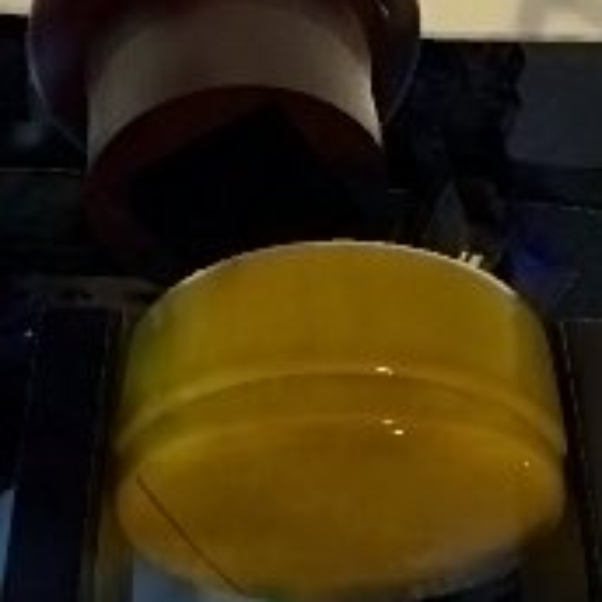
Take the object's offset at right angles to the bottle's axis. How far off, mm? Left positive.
-7.9 mm
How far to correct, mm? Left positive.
7.9 mm
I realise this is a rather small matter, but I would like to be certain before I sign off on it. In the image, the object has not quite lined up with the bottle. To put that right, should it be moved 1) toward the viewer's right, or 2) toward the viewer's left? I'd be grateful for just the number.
2
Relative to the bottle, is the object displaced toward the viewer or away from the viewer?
Away from the viewer
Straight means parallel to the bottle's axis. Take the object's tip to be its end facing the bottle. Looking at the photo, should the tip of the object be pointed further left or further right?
It should be pointed further left.
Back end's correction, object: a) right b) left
a
